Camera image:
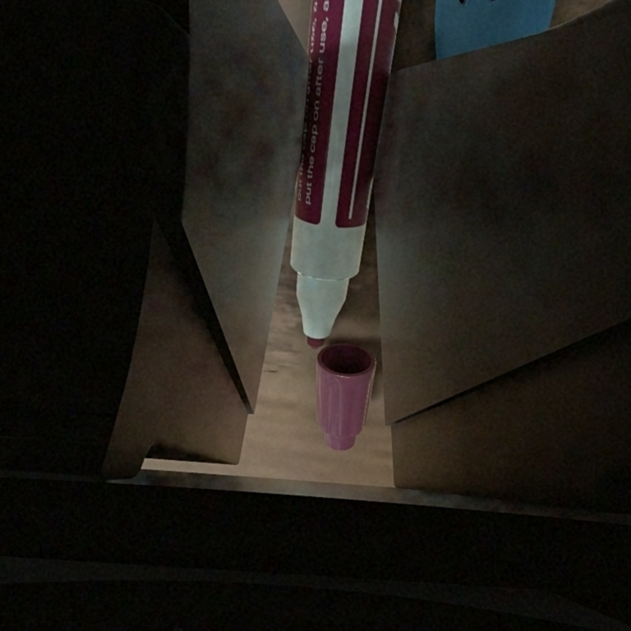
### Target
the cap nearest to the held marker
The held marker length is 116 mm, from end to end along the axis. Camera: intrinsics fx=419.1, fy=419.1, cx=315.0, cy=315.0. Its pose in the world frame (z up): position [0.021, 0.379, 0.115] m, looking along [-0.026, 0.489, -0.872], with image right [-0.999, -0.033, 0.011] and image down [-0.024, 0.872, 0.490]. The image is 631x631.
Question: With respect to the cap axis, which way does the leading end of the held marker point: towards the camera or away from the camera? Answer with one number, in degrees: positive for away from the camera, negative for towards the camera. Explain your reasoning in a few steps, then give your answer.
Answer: If it were straight, the held marker would be seen about 57° from end-on
It's seen about 57° from end-on
Its back end leans 57 - 57 = 0°
Final answer: 0
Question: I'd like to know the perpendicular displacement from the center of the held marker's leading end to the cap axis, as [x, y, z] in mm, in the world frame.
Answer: [-9.0, 0.0, 0.4]
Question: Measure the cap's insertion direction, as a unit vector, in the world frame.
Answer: [0.00, 1.00, 0.01]
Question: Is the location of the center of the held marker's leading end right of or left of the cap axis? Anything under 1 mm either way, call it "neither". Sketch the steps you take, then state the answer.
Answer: Leading end at (314, 346), cap at (346, 358)
Gap along the axis ≈ 3.5 mm
Pushed straight in, it lands at (314, 357)
Its miss has a component of 31.8 px left
Scale that way ≈ 3.54 px/mm
Offset = 31.8 / 3.54 = 9.0 mm
Final answer: left
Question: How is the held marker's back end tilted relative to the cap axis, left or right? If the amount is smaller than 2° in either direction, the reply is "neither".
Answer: right
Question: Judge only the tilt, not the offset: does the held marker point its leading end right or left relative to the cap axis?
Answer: left
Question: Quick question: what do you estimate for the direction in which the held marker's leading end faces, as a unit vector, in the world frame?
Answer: [0.07, 1.00, 0.01]
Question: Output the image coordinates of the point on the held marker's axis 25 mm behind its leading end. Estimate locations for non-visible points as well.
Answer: (324, 263)
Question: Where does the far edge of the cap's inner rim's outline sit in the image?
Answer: (346, 345)
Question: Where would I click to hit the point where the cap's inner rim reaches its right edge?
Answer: (371, 360)
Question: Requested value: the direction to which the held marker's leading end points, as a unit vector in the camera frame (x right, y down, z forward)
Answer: [-0.10, 0.87, 0.48]
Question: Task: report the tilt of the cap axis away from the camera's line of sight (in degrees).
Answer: 56
